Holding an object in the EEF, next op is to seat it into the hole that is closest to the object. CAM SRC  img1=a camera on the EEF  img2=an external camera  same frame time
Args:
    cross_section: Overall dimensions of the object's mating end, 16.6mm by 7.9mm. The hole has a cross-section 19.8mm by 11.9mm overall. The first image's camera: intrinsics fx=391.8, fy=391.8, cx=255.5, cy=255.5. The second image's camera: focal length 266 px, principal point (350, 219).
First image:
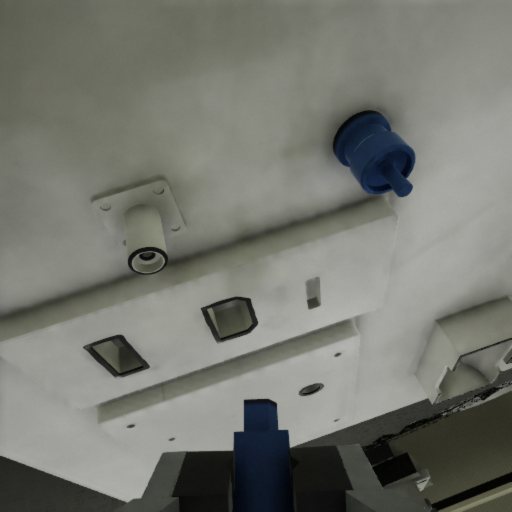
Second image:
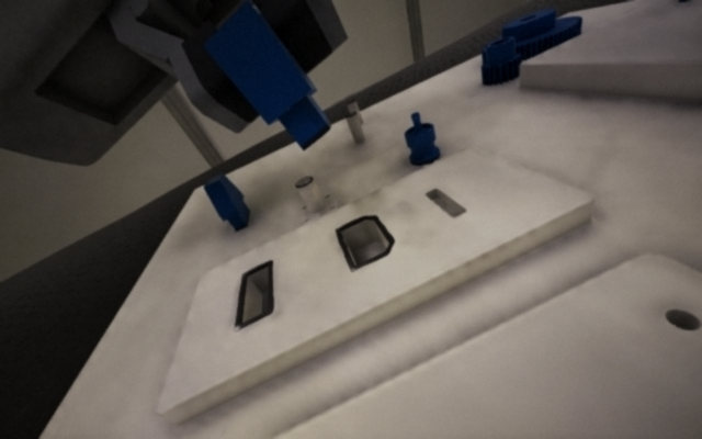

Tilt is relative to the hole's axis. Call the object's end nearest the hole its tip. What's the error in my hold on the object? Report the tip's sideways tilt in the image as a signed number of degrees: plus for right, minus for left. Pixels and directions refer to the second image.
14°

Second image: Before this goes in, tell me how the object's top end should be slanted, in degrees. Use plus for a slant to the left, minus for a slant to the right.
-14°

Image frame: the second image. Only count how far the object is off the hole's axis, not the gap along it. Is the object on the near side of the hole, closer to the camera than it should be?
No

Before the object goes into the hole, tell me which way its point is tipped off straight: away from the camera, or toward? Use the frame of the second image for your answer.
Toward

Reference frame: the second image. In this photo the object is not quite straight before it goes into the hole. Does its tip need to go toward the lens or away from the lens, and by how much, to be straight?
Away from the lens, 10°
